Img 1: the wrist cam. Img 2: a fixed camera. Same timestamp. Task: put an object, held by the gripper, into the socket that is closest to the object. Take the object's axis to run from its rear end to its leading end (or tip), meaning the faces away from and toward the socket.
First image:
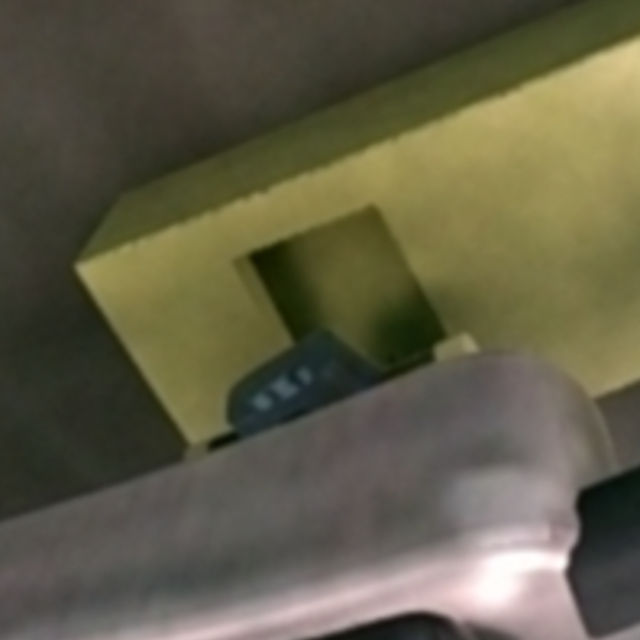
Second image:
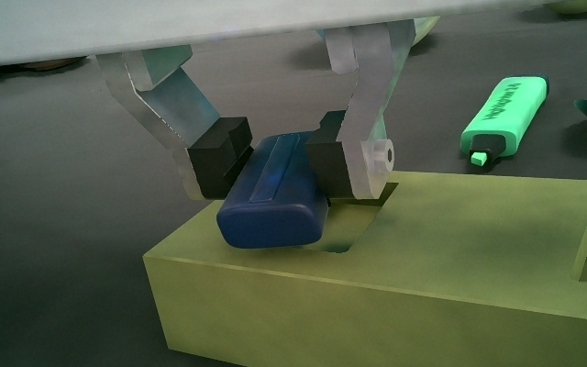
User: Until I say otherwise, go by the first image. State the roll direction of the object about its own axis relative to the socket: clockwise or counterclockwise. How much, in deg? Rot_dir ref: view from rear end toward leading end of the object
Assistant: Counterclockwise, 15 degrees
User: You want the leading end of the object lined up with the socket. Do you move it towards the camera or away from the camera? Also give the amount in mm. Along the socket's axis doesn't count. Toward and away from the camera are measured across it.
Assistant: Towards, 12.3 mm
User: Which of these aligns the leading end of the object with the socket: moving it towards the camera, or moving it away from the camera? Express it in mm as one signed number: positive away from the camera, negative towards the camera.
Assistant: -12.3
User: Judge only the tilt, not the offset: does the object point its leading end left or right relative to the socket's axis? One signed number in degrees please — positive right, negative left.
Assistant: -4
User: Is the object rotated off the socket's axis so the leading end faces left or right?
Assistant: Left
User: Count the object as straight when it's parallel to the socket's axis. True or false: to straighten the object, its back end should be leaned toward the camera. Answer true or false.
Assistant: true
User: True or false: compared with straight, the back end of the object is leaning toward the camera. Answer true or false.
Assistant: false
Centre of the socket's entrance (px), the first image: [354, 330]
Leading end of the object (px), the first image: [352, 408]
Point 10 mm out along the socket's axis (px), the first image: [352, 363]
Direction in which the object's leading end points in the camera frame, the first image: [0.01, -0.46, 0.89]
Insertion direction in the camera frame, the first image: [0.08, -0.33, 0.94]
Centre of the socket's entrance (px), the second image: [329, 211]
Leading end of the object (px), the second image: [290, 205]
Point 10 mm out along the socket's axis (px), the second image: [324, 178]
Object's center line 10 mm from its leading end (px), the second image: [281, 174]
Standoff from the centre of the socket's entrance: 6.7 mm
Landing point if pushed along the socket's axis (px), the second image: [294, 228]
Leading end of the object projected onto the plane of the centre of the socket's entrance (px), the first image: [354, 385]
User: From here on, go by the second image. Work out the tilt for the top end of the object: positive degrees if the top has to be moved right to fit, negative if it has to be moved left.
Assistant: +5°
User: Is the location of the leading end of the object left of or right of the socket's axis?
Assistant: Left
